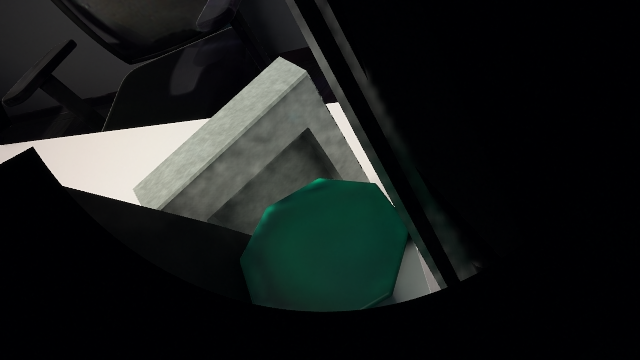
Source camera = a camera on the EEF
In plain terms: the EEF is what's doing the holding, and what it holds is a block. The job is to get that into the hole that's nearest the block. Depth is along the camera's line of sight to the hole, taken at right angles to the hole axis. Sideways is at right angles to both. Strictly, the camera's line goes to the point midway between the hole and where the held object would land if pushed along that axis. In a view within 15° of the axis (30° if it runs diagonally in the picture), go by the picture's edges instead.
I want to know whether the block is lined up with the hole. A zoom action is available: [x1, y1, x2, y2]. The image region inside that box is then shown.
[130, 20, 450, 340]
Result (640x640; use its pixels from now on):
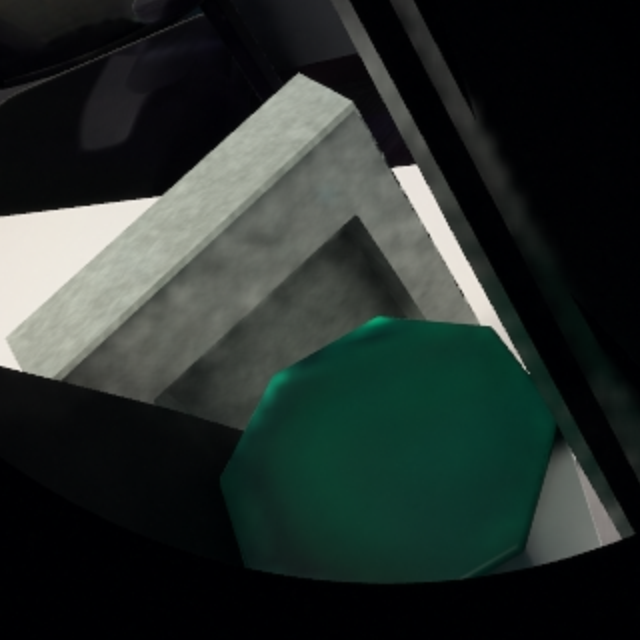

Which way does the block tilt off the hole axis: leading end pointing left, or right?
Right

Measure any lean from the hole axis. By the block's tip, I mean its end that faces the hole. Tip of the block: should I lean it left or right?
Left.

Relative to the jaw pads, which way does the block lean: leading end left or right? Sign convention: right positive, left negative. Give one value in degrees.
-9

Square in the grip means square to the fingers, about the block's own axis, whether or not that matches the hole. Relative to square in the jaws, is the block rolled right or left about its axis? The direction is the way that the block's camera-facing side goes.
Right

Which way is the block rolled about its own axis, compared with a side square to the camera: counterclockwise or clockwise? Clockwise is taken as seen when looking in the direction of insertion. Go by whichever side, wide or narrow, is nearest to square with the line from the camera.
Counterclockwise

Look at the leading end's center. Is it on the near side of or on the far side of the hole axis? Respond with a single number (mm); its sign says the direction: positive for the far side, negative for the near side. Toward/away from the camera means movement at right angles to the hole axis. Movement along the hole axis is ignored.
-0.4

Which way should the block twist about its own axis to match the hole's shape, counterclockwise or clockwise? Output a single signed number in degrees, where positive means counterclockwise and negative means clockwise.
5

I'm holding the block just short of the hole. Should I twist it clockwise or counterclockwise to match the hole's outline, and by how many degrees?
Counterclockwise, 5 degrees.
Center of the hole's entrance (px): x=323, y=376
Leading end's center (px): x=377, y=422
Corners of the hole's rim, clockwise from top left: x=152, y=402, x=354, y=210, x=452, y=356, x=298, y=510
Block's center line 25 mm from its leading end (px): x=451, y=565
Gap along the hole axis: 14.5 mm
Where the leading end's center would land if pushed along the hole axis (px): x=325, y=371
